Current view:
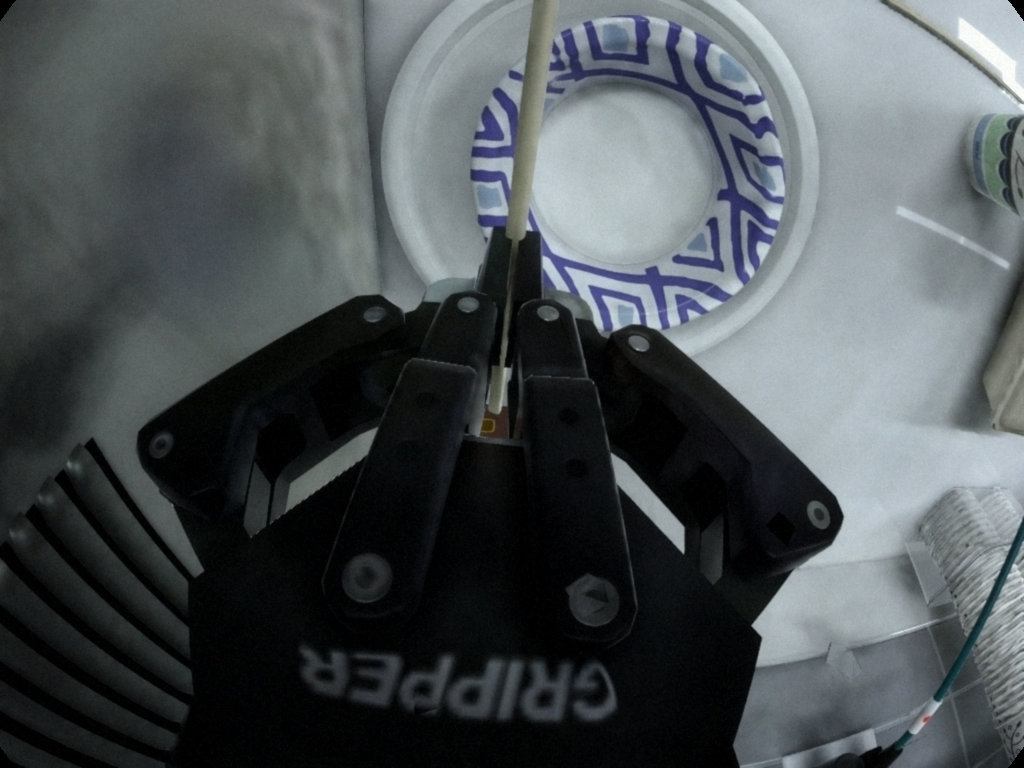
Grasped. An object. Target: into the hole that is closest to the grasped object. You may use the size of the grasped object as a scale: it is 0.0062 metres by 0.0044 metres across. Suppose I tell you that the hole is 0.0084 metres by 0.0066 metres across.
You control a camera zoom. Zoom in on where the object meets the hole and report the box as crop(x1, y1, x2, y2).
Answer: crop(440, 370, 540, 470)
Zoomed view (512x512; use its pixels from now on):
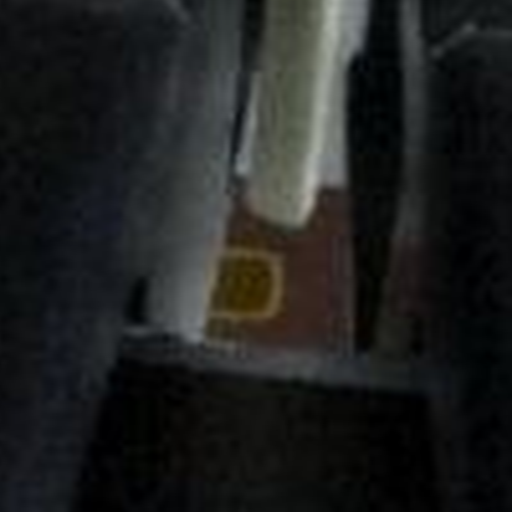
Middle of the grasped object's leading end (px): (279, 202)
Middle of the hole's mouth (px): (234, 283)
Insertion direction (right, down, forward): [-0.09, 0.44, 0.89]
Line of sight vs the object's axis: 23°
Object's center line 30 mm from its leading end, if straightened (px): (298, 71)
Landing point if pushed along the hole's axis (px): (271, 259)
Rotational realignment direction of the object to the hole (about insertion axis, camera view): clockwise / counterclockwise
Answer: counterclockwise
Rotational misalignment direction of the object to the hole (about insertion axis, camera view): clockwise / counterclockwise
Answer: clockwise
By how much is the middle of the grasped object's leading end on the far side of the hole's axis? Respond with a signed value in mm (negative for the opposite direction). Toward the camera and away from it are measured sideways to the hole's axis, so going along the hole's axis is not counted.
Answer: 3.3
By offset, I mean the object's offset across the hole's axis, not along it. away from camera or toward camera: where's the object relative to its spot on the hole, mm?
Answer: away from camera, 3.3 mm
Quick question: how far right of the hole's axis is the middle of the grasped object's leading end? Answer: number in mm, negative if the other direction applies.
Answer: 3.6
